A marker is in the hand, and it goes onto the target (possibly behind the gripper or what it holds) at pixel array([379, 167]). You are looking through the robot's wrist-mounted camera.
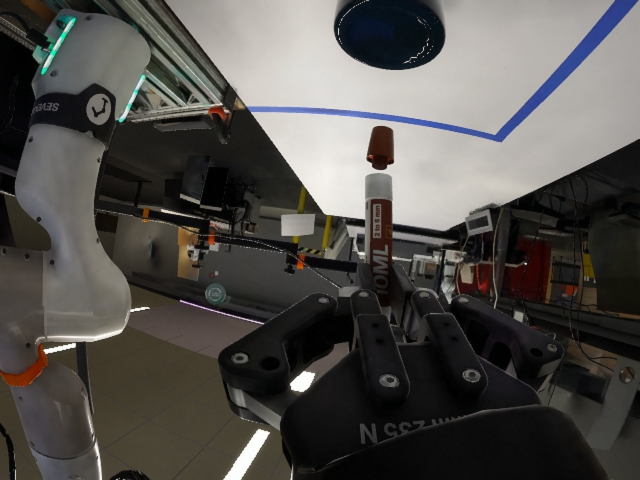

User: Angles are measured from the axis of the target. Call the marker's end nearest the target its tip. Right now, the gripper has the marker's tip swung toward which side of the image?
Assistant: Left
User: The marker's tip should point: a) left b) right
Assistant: b
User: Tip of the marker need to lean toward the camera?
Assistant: Yes
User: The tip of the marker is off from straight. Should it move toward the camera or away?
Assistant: toward
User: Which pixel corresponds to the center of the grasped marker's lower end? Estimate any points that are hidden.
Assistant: (378, 177)
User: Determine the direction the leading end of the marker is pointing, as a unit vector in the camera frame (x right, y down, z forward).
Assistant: [0.04, -0.99, 0.13]
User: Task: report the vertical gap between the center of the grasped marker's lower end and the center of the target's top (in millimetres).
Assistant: 7 mm
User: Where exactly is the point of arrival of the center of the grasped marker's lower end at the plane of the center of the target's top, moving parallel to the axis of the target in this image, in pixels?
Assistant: (379, 167)
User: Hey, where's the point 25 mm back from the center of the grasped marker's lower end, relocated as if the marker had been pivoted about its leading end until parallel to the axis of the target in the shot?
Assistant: (374, 215)
